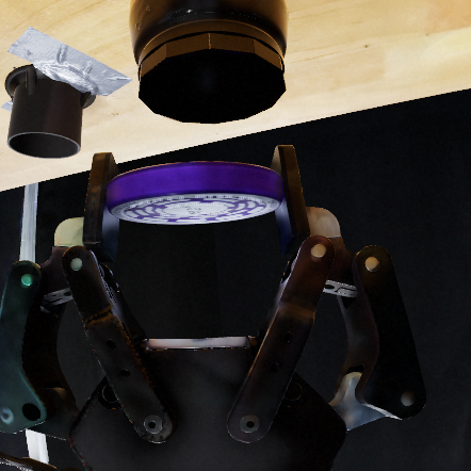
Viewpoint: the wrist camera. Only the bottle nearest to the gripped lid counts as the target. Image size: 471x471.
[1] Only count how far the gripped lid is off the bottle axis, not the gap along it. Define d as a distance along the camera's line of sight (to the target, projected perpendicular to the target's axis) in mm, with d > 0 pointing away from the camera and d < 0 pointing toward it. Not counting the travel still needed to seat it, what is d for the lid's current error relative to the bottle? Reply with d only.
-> 6
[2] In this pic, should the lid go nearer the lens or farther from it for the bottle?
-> Nearer
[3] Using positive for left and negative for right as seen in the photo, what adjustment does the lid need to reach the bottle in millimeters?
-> -9 mm
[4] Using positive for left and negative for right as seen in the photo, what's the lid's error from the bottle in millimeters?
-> +9 mm
